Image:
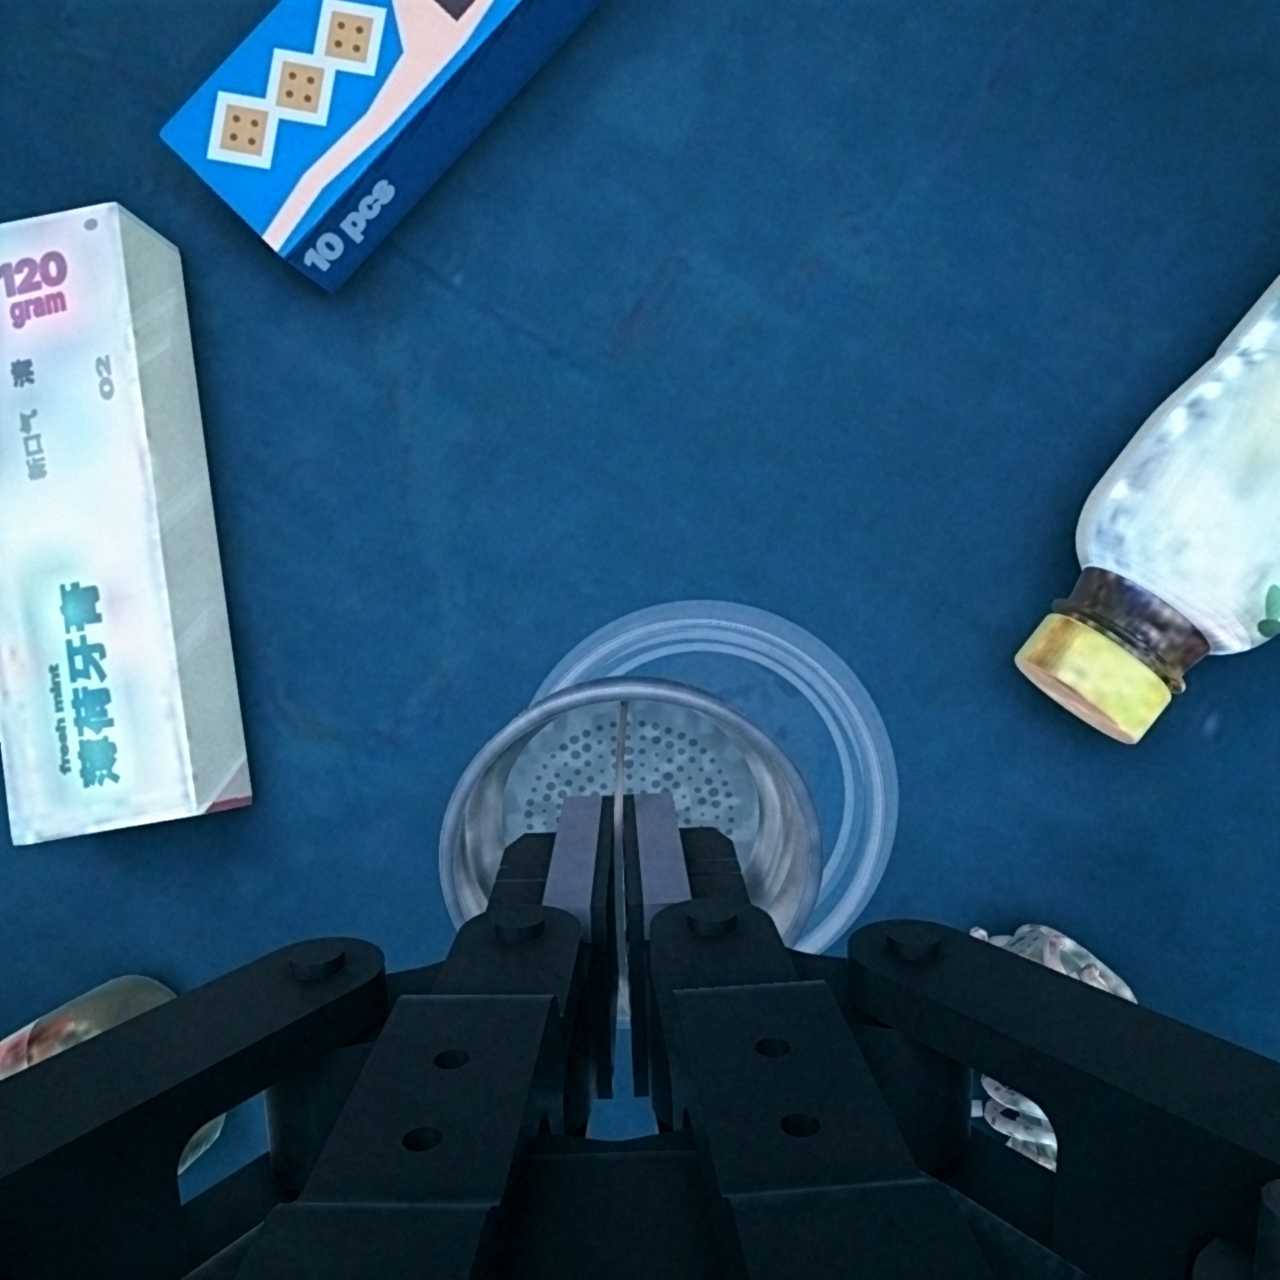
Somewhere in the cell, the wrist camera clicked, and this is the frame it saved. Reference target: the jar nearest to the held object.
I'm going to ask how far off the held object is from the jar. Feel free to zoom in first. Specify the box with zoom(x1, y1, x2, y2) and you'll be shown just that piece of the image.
zoom(230, 420, 980, 1170)
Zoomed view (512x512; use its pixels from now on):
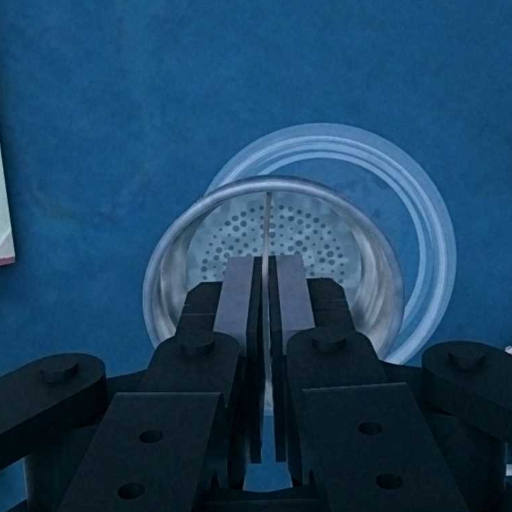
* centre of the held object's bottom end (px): (273, 270)
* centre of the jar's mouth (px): (316, 264)
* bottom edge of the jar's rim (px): (317, 382)
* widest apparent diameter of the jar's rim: 235 px
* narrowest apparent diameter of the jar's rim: 227 px
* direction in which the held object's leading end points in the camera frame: [-0.02, -0.31, 0.95]
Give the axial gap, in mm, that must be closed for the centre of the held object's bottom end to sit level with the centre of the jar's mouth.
Unclear from nearly end-on: roughly 1 to 21 mm. A look from the side would help.
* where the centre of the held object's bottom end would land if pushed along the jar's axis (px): (279, 264)
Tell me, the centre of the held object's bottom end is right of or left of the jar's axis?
left
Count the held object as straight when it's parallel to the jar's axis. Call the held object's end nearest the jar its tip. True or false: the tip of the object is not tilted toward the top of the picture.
False
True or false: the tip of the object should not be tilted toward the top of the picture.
True
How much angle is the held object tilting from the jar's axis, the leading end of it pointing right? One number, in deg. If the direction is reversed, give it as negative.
-6
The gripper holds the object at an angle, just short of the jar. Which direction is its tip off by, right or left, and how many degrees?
Left, 6 degrees
